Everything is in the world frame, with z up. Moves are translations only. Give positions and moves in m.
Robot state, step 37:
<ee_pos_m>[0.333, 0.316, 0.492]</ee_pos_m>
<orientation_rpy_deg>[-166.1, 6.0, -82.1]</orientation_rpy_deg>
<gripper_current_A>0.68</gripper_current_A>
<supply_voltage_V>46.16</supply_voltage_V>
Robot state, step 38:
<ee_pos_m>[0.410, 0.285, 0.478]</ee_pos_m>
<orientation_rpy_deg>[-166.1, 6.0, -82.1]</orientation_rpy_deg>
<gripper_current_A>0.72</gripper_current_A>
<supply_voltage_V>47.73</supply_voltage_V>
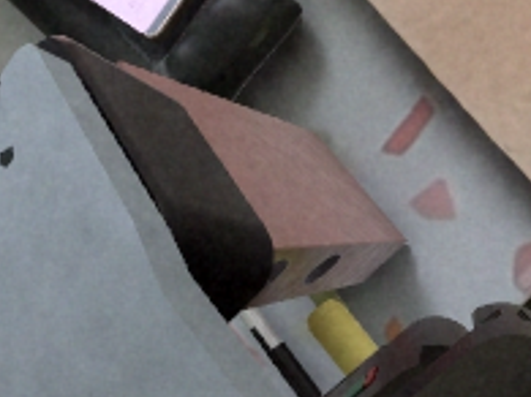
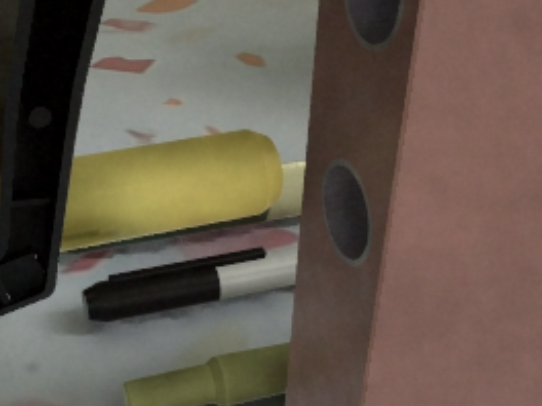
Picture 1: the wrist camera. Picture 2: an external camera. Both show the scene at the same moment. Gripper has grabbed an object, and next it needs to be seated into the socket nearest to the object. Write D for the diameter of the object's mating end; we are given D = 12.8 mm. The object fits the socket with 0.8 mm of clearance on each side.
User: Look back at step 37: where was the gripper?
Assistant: [0.333, 0.316, 0.492]
